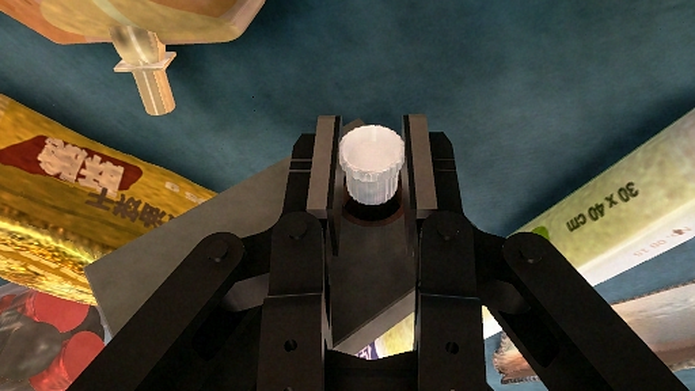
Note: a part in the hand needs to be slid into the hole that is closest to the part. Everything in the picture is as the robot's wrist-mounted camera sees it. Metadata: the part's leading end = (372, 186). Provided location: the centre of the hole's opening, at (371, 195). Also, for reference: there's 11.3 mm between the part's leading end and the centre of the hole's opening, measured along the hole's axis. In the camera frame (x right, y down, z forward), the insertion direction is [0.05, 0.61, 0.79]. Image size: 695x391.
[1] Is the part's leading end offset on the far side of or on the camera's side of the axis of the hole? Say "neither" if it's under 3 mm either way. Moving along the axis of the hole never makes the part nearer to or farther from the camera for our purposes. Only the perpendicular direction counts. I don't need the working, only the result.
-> Camera's side

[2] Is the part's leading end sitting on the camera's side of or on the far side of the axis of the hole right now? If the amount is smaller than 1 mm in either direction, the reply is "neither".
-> Camera's side
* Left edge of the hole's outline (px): (340, 196)
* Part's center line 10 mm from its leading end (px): (371, 165)
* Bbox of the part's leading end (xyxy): [346, 166, 397, 206]
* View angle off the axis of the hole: 37.3°
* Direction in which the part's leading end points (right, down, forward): [0.05, 0.61, 0.79]
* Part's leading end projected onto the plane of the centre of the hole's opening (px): (372, 207)
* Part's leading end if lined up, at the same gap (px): (371, 174)
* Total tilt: 0.2°
